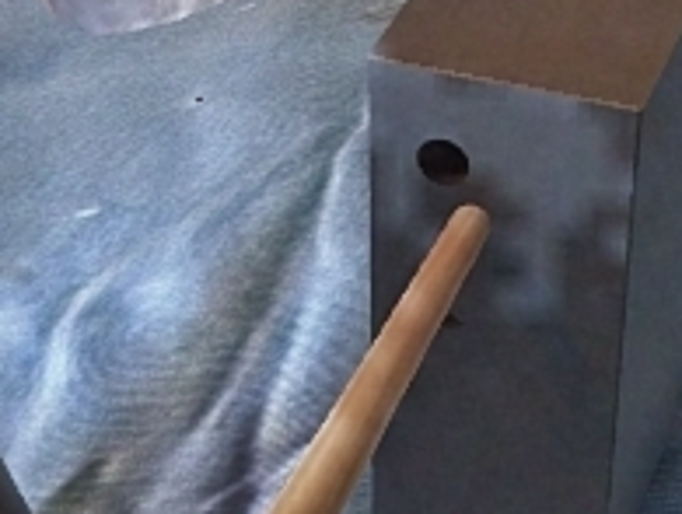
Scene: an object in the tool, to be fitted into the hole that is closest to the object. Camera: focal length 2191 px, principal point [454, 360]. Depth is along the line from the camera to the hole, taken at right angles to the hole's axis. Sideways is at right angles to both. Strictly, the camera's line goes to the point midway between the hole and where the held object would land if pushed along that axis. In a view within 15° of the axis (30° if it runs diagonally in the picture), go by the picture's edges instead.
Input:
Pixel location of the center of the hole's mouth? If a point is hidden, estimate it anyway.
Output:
[443, 162]
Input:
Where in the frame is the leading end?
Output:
[473, 219]
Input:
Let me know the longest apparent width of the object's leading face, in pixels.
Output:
40
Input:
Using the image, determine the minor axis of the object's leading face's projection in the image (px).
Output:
35
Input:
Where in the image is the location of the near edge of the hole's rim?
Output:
[454, 143]
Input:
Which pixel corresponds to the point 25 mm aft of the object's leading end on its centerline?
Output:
[431, 293]
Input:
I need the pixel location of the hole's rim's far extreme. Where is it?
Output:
[432, 181]
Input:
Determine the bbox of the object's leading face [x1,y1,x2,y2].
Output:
[453, 201, 492, 238]
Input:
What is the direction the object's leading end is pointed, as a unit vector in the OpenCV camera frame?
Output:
[0.23, -0.45, 0.86]
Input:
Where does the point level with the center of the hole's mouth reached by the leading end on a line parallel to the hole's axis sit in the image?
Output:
[478, 210]
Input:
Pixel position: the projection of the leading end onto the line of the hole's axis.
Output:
[437, 172]
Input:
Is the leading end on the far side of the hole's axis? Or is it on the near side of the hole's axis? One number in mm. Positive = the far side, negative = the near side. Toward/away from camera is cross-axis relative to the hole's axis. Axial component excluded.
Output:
4.1
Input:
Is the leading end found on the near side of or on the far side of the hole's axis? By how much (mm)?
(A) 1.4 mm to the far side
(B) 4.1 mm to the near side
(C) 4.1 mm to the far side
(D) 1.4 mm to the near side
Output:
C
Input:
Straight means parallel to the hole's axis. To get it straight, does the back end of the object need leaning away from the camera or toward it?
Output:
Away from the camera
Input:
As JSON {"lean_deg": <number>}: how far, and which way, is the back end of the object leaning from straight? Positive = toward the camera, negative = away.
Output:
{"lean_deg": 12}
